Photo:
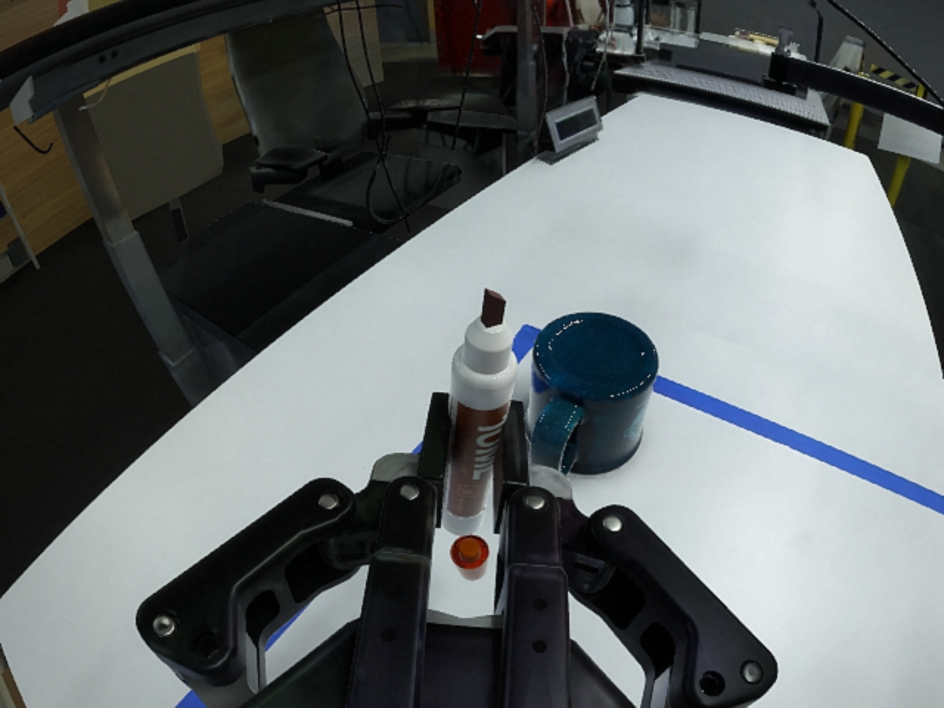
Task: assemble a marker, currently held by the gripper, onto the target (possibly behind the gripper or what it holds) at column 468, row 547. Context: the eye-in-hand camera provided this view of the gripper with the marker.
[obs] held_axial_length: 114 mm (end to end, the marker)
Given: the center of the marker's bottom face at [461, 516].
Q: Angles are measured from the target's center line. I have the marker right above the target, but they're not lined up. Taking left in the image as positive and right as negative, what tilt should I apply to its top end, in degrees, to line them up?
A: 8.4°
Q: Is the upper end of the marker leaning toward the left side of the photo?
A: No
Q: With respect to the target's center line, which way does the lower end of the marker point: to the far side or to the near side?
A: Far side
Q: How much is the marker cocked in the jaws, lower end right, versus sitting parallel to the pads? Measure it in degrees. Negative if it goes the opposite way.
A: -0.4
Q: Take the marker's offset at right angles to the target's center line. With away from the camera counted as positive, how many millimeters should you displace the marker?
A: 2.0 mm
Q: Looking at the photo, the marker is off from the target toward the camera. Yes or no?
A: Yes
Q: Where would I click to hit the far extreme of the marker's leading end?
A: [458, 497]
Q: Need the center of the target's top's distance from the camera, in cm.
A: 23.3 cm
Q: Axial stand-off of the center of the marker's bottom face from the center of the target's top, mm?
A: 36.1 mm
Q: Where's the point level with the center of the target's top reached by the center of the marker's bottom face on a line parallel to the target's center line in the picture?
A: [468, 551]
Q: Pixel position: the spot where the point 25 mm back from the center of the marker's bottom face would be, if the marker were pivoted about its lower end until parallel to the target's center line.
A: [455, 485]
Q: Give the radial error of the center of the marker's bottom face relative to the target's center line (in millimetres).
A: 2.1
